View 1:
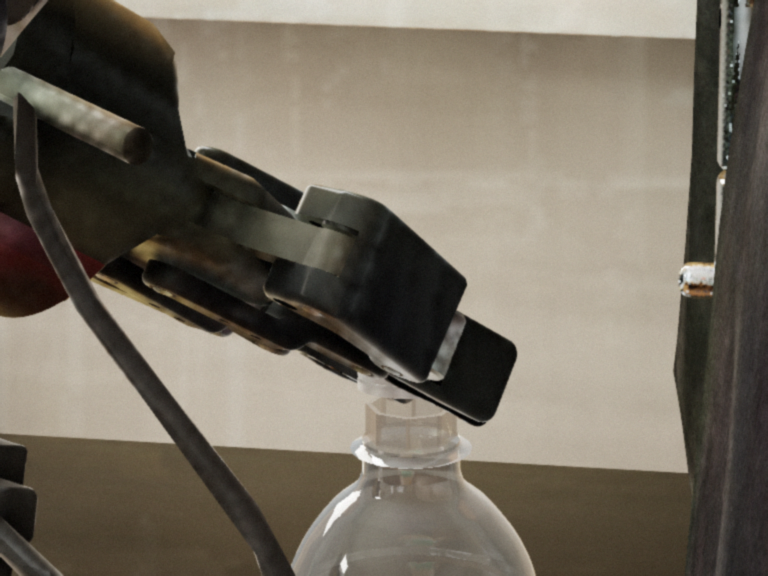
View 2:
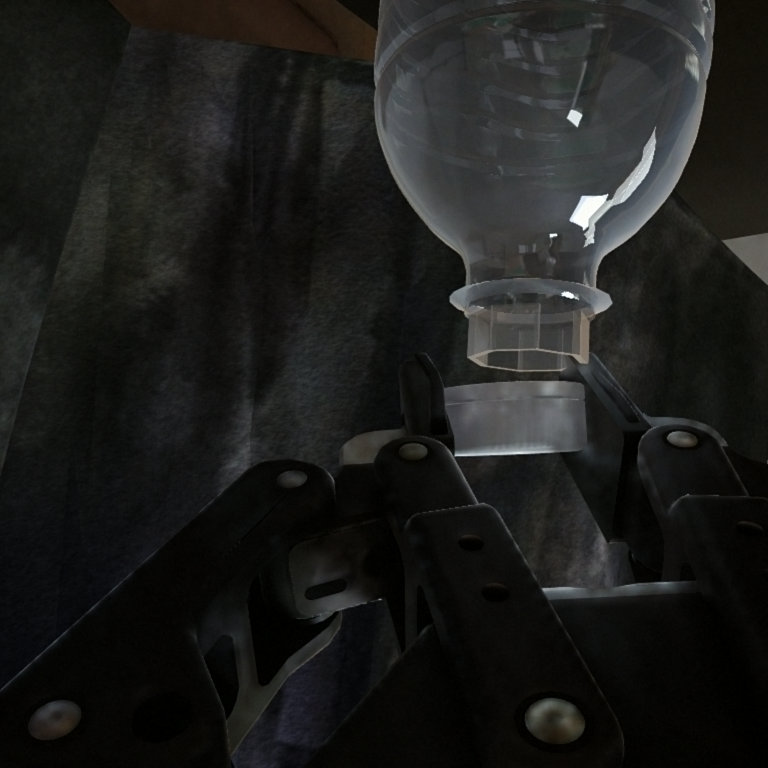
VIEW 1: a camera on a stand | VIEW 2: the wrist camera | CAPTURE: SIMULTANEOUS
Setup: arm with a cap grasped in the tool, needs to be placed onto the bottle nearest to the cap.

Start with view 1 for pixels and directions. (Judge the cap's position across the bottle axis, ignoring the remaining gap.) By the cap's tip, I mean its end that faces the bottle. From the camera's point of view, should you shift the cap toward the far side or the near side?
The far side

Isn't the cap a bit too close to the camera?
Yes

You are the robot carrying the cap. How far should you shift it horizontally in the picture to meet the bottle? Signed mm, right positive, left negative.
-0.8 mm

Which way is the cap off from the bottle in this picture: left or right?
right

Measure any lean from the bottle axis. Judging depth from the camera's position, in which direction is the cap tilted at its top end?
Away from the camera's position

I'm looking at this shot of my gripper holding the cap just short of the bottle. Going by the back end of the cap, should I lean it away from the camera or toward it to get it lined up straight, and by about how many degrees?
Toward the camera, 7°
